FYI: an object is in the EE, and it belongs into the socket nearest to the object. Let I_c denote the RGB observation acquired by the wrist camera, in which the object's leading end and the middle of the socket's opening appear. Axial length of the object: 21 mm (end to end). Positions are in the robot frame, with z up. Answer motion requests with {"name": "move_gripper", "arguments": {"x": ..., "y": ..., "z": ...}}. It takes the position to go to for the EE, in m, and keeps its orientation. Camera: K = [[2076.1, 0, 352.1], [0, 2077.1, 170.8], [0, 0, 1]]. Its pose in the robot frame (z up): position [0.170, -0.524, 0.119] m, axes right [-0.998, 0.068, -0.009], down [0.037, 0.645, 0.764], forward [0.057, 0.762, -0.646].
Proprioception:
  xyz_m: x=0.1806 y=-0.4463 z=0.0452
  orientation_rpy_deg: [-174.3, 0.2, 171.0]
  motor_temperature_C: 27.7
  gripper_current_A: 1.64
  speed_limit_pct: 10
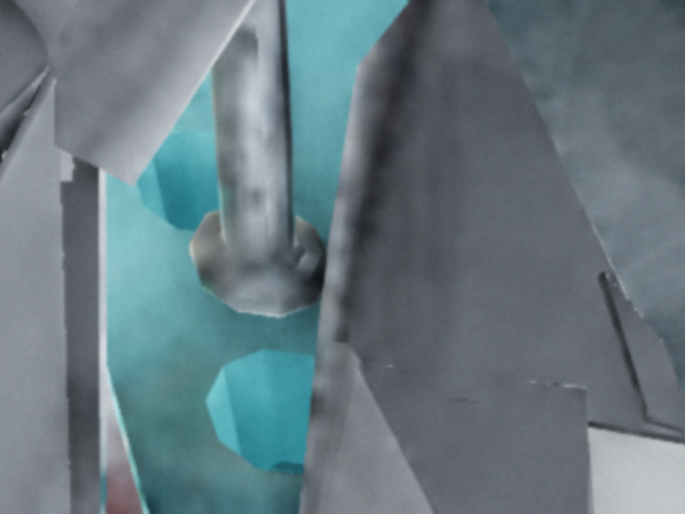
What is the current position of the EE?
x=0.1806 y=-0.4463 z=0.0452
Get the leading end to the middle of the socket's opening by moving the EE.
{"name": "move_gripper", "arguments": {"x": 0.1807, "y": -0.4327, "z": 0.0451}}
